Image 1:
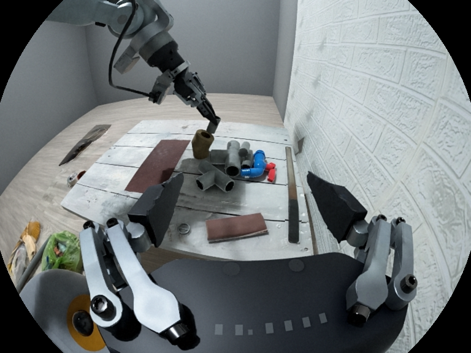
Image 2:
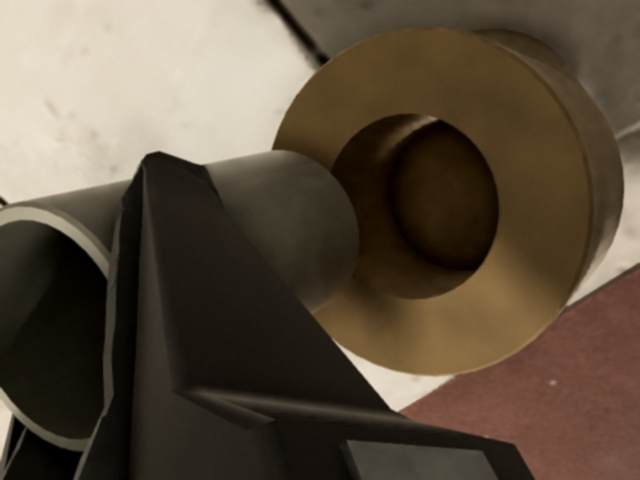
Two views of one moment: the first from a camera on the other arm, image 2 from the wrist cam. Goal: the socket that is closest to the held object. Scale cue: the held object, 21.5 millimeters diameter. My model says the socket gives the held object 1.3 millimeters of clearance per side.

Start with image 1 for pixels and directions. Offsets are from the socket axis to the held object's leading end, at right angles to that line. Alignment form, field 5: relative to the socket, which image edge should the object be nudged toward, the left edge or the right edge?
Left edge
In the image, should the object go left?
Yes
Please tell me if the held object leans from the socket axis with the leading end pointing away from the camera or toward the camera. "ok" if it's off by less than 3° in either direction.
ok
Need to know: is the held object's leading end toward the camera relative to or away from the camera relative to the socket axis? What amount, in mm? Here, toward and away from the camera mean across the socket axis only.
Away, 12.8 mm
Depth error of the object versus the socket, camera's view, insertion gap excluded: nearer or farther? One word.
farther
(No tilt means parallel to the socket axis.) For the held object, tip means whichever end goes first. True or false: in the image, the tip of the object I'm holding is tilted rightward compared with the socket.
True
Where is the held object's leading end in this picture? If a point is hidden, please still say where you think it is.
(210, 131)
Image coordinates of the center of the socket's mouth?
(205, 135)
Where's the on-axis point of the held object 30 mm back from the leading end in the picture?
(215, 120)
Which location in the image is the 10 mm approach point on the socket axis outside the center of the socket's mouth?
(207, 131)
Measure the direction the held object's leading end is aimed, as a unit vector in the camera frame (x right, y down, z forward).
[-0.43, 0.71, 0.56]
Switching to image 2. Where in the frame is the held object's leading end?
(285, 232)
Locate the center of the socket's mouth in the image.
(405, 208)
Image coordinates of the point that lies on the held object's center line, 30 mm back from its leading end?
(117, 302)
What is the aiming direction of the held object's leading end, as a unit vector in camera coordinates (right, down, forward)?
[0.47, -0.22, 0.85]
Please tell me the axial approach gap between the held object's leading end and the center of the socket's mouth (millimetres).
7.6 mm
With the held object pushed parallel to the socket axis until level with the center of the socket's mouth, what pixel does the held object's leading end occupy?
(315, 225)
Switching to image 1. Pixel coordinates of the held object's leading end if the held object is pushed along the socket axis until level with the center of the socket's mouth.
(209, 133)
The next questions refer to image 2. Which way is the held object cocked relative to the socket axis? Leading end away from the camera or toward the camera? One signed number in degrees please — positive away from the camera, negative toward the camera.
1
